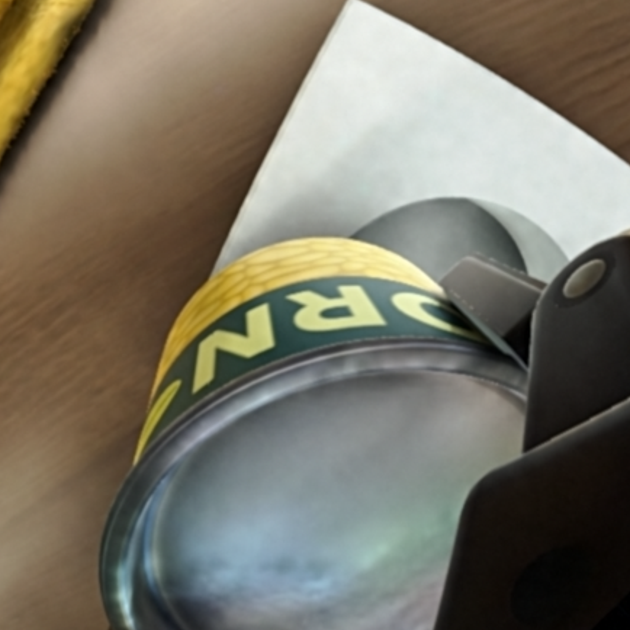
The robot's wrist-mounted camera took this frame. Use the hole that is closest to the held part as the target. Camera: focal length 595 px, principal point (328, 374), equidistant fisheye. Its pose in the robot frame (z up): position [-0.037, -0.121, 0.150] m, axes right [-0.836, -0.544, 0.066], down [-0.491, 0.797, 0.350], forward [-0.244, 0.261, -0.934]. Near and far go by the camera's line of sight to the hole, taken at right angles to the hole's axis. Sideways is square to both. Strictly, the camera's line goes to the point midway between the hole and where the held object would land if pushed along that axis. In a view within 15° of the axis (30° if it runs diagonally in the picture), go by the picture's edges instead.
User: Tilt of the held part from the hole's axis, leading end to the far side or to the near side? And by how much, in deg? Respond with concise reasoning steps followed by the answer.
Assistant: Leading end at (318, 393)
50 mm back along its center line: (368, 566)
If it were straight, that would be at (338, 546)
The difference has a component of 31.2 px to the far side
At about 6.25 px/mm, that's 31.2 / 6.25 = 5.0 mm
Its rear end leans asin(5.0 / 50) = 6° that way, so its leading end points to the near side
Answer: Near side, 6°

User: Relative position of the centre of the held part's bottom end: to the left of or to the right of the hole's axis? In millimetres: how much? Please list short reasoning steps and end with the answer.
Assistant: Leading end at (318, 393), hole at (451, 352)
Gap along the axis ≈ 3.6 mm
Pushed straight in, it lands at (317, 386)
Its miss has a component of 136.6 px left
Scale that way ≈ 4.88 px/mm
Offset = 136.6 / 4.88 = 28.0 mm
Answer: Left, 28.0 mm

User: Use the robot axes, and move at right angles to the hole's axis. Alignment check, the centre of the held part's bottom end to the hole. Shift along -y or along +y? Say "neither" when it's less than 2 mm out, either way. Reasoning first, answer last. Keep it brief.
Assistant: Move right ≈ 28.0 mm, along [-0.53, -0.85, 0.00]
Move to the far side ≈ 5.3 mm, along [-0.85, 0.53, 0.00]
y: 28.0 × -0.85 + 5.3 × 0.53 = -21.0 mm
Answer: -y

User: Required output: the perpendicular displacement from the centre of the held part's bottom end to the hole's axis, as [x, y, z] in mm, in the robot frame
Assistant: [-19.5, -20.8, 0.0]

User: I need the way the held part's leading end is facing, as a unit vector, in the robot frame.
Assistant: [0.11, -0.02, -0.99]

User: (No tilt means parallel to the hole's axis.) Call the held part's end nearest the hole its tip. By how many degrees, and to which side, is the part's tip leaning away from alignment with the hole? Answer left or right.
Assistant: 2 degrees, left

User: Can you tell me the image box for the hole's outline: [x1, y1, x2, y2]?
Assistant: [296, 196, 587, 485]

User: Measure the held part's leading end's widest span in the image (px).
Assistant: 311 px

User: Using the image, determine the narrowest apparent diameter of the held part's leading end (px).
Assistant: 277 px

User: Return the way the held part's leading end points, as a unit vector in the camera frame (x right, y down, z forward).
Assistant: [-0.14, -0.42, 0.90]

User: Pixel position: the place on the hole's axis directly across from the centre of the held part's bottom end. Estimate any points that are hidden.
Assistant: (455, 358)
